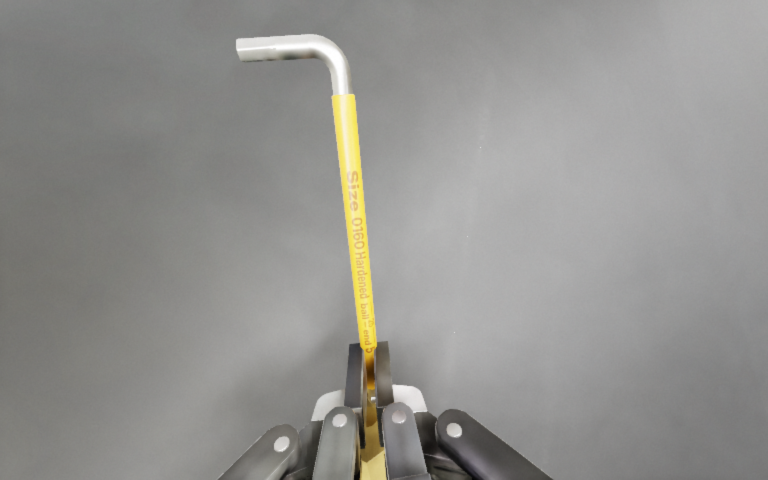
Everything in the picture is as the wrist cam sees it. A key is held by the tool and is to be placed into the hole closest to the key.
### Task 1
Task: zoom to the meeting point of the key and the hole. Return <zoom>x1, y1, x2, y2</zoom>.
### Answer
<zoom>320, 330, 420, 430</zoom>
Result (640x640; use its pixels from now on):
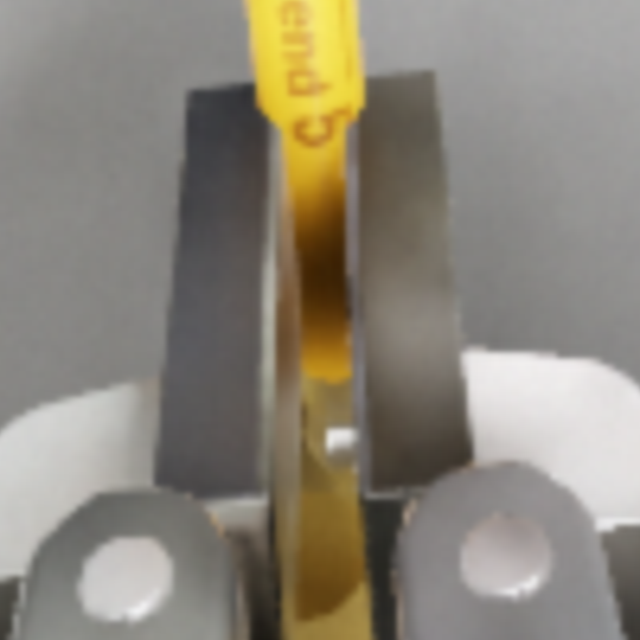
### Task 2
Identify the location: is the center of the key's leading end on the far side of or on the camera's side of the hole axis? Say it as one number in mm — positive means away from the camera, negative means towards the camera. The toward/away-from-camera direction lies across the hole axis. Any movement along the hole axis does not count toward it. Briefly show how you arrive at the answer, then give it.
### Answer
Leading end at (347, 447), hole at (301, 555)
Gap along the axis ≈ 1.2 mm
Pushed straight in, it lands at (349, 458)
Its miss has a component of 78.6 px away from the camera
Scale that way ≈ 11.05 px/mm
Offset = 78.6 / 11.05 = 7.1 mm
Answer: 7.1
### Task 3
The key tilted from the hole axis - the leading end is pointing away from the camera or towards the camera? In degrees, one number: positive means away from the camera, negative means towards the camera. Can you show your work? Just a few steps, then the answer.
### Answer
If it were straight, the key would be seen about 41° from end-on
It's seen about 40° from end-on
Its rear end leans 41 - 40 = 1° towards the camera, so its leading end points away from the camera
Answer: 1
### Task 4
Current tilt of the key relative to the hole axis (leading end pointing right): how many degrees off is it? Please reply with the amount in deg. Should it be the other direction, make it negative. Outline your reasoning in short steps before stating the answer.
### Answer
Leading end at (347, 447)
30 mm back along its center line: (316, 155)
If it were straight, that would be at (285, 154)
The difference has a component of 29.5 px right
At about 13.68 px/mm, that's 29.5 / 13.68 = 2.2 mm
Its rear end leans asin(2.2 / 30) = 4° that way, so its leading end points left
Answer: -4
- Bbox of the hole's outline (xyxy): [230, 491, 373, 623]
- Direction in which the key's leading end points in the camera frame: [0.06, 0.92, 0.39]
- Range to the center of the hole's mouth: 17.3 cm
